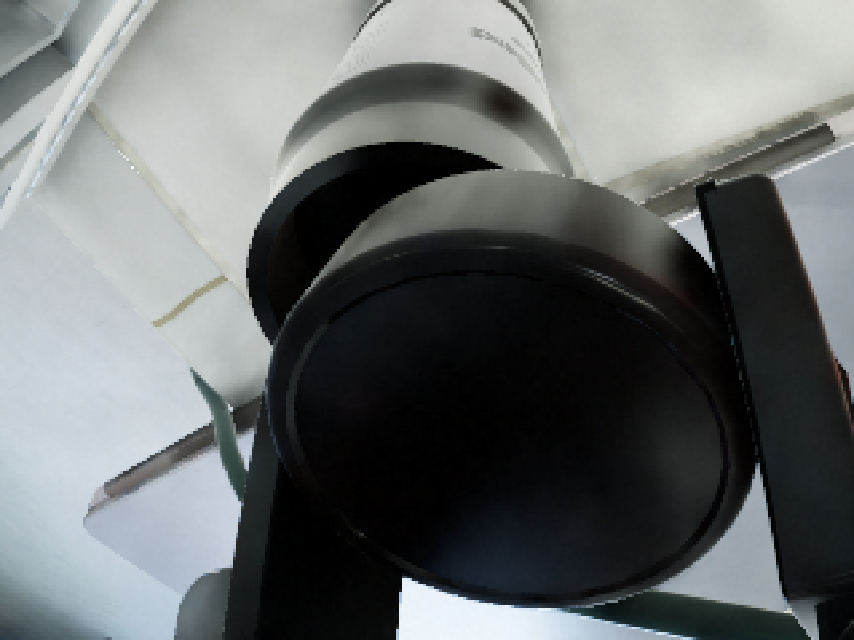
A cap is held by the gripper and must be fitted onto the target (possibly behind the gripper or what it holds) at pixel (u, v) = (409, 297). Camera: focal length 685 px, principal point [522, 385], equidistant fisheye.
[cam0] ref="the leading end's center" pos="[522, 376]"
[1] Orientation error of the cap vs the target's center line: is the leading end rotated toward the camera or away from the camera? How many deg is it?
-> Away, 4°
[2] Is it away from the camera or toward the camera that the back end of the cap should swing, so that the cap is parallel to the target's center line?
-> Away
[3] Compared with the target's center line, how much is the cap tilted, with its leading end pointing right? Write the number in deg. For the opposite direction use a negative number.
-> 11
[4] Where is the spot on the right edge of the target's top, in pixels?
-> [578, 305]
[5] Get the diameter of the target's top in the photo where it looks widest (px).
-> 334 px
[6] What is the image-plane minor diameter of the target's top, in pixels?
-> 271 px
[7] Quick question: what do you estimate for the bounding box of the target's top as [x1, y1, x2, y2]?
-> [246, 141, 578, 416]
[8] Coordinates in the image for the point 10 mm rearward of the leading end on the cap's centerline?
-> [506, 442]
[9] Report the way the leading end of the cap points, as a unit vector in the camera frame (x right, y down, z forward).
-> [0.15, -0.62, 0.77]
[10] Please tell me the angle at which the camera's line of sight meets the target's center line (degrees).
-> 37°
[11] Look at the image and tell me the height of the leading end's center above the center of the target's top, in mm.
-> 13.9 mm
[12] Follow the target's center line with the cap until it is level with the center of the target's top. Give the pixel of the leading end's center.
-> [517, 296]
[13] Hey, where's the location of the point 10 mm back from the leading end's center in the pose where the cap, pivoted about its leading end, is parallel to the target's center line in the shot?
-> [526, 449]
